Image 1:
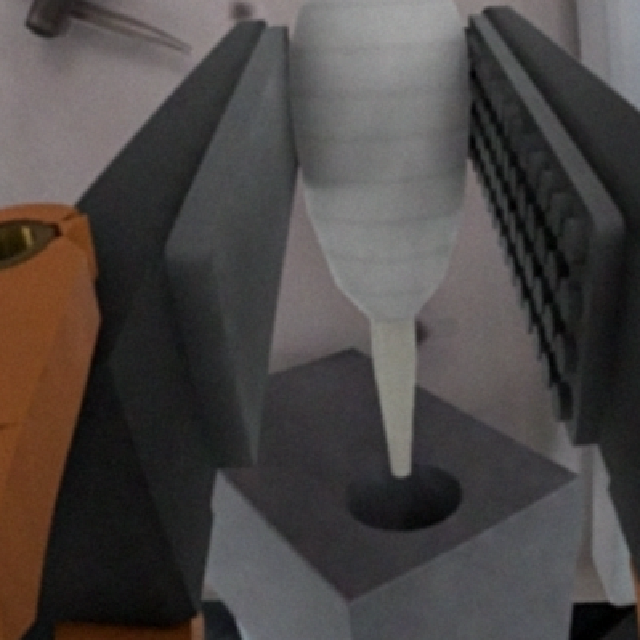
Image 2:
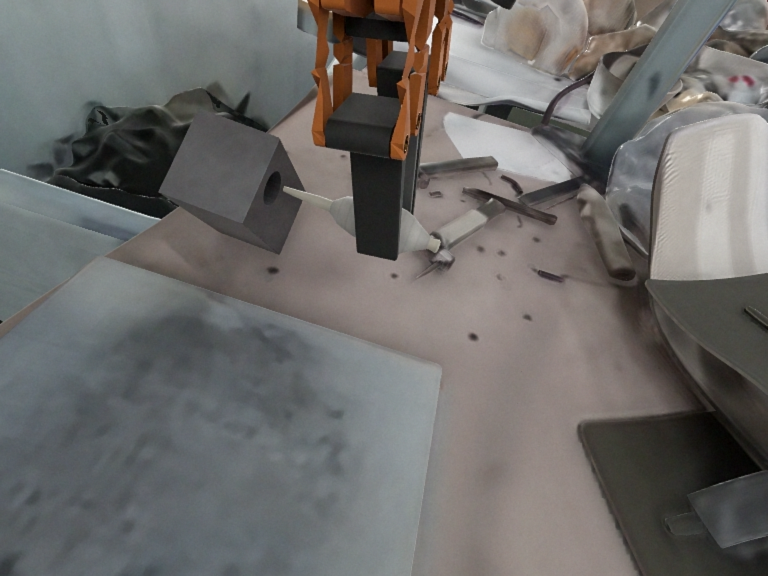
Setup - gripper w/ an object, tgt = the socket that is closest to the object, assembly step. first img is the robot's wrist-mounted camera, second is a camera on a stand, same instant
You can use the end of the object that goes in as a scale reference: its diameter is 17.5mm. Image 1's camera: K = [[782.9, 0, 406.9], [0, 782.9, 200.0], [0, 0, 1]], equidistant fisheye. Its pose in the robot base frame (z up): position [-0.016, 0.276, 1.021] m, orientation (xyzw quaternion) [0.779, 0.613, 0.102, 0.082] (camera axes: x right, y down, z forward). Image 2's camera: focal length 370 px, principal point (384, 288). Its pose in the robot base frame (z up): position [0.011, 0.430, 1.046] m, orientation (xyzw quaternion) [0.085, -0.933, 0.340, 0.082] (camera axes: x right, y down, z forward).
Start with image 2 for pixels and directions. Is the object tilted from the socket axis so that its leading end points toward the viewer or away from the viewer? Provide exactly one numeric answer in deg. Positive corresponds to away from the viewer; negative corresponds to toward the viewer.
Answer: 0
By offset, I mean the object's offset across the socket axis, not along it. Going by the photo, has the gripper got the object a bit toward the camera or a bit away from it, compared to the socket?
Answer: A bit toward the camera, 2 mm.
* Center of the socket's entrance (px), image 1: (403, 495)
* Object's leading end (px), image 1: (401, 472)
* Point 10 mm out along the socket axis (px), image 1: (400, 446)
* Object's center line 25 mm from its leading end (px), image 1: (393, 332)
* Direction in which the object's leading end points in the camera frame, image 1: [0.04, 0.97, 0.25]
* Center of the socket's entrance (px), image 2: (272, 189)
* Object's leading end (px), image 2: (284, 188)
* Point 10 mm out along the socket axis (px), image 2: (289, 195)
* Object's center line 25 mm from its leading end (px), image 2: (326, 204)
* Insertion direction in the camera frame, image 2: [-0.94, -0.35, 0.03]
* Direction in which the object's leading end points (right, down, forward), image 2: [-0.93, -0.35, 0.02]
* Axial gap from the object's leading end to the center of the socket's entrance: 7 mm
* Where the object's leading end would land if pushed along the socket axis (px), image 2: (272, 184)
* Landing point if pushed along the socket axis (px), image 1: (403, 505)
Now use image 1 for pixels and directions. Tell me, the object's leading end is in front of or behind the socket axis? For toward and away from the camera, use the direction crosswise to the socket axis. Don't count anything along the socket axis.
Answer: In front
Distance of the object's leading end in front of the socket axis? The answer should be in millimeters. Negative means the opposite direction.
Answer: 3
